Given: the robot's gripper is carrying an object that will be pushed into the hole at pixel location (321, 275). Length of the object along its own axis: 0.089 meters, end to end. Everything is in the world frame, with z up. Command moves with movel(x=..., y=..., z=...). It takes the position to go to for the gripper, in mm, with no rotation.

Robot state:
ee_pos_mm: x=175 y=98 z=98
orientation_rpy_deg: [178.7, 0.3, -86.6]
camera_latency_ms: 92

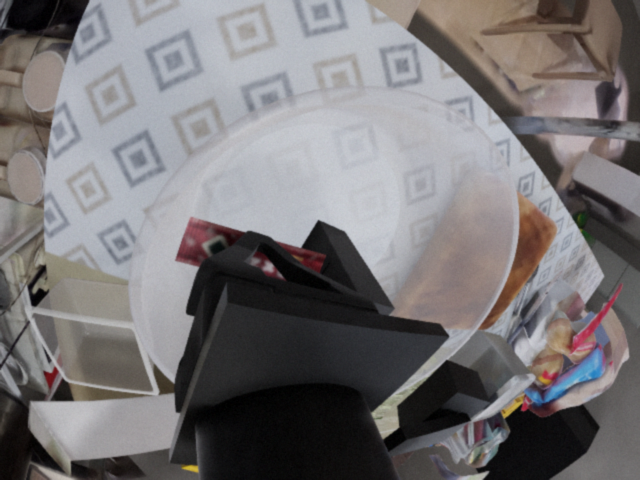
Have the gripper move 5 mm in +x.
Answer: movel(x=180, y=98, z=98)
